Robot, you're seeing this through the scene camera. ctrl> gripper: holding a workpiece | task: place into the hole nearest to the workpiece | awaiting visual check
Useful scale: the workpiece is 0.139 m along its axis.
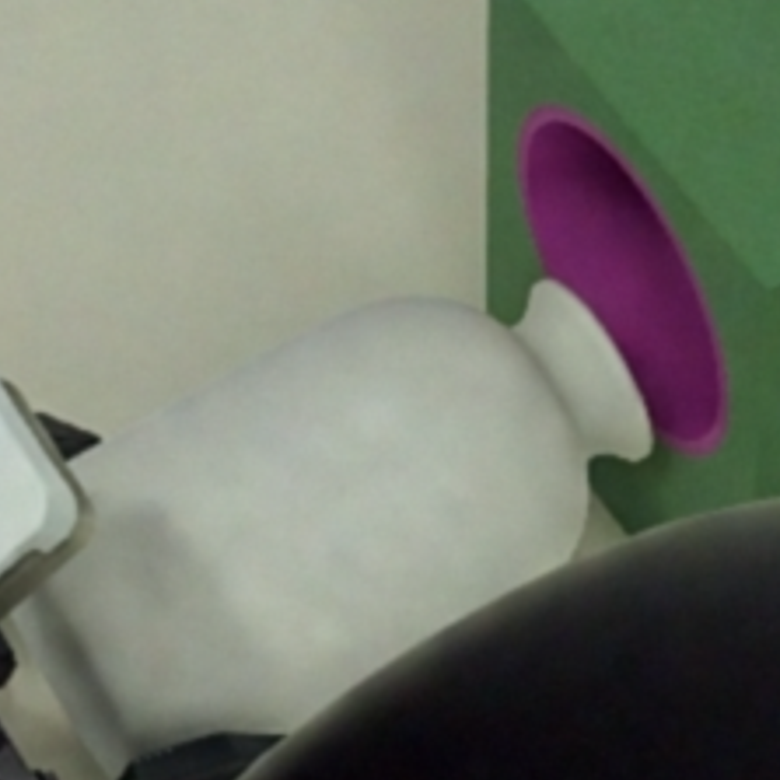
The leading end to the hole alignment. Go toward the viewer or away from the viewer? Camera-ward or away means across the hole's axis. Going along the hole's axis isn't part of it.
toward
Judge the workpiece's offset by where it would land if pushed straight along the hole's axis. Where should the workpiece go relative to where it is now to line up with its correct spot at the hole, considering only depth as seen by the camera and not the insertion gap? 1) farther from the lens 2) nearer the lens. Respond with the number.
2
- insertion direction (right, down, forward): [0.87, -0.41, 0.26]
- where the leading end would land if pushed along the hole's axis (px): (614, 358)
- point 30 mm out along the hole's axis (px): (503, 338)
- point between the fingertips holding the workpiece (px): (208, 590)
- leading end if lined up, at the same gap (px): (601, 291)
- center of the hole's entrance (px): (620, 281)
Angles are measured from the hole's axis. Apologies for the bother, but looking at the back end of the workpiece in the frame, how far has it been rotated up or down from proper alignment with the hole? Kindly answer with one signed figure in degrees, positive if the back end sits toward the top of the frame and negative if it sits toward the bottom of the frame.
-3°
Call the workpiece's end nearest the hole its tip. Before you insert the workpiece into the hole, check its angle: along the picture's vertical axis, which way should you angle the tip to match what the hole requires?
Down
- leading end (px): (595, 367)
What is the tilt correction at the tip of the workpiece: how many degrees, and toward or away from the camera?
4° away from the camera
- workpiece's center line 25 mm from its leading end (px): (501, 420)
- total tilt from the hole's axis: 6 degrees
